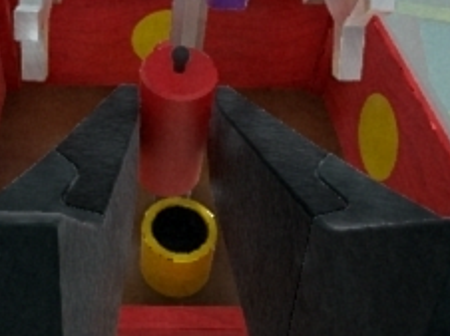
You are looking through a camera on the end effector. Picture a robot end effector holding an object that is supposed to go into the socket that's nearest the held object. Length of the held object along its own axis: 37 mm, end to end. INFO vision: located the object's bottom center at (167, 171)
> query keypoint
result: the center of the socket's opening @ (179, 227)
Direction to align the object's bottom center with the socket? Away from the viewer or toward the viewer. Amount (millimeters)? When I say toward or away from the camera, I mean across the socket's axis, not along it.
away, 8 mm
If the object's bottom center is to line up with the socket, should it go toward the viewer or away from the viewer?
away
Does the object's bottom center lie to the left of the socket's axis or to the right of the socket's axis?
left
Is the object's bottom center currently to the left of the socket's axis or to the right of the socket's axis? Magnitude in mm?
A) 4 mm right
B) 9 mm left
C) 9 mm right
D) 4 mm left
D
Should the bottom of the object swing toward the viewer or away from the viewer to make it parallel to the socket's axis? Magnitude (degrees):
toward, 5°
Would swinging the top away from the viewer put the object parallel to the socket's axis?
yes
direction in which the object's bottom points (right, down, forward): [-0.02, 0.71, 0.71]
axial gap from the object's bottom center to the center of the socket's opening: 32 mm
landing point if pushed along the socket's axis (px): (160, 251)
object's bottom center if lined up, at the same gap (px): (189, 146)
